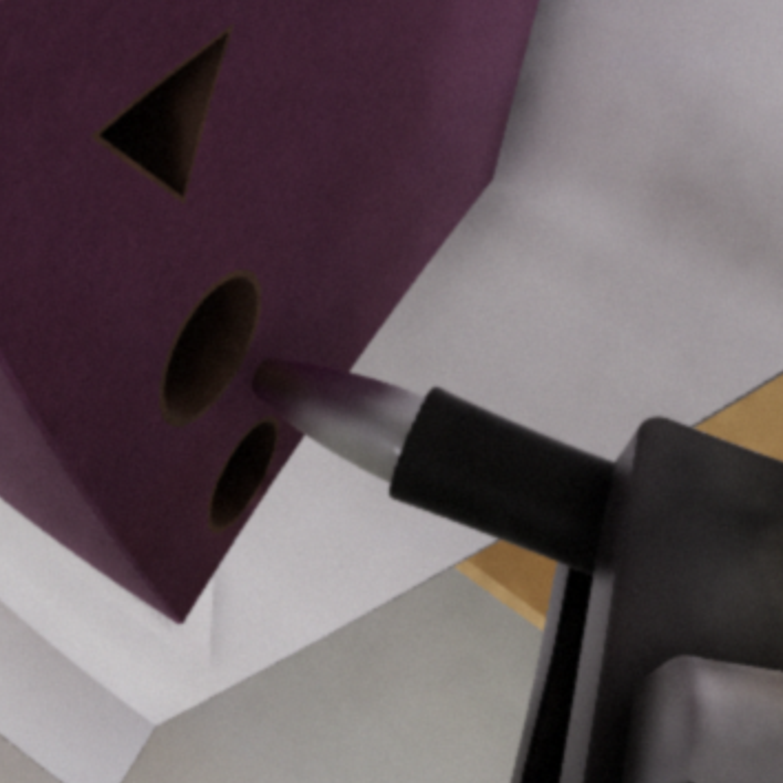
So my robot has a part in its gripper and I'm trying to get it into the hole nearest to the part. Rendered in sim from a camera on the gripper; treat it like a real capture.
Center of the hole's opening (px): (212, 349)
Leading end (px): (258, 374)
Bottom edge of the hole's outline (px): (176, 418)
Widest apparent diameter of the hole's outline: 156 px
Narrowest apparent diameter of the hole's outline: 65 px
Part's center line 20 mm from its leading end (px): (439, 453)
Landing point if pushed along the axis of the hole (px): (244, 366)
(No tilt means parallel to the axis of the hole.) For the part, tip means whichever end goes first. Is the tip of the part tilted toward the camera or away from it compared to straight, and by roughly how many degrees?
Toward the camera, 5°
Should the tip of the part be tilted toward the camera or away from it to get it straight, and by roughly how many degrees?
Away from the camera, 5°
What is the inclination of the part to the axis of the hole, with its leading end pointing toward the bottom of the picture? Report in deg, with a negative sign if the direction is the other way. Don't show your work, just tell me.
5
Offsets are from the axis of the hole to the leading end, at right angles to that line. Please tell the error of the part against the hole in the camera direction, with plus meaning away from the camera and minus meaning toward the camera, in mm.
+8.9 mm
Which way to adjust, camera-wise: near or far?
Near.
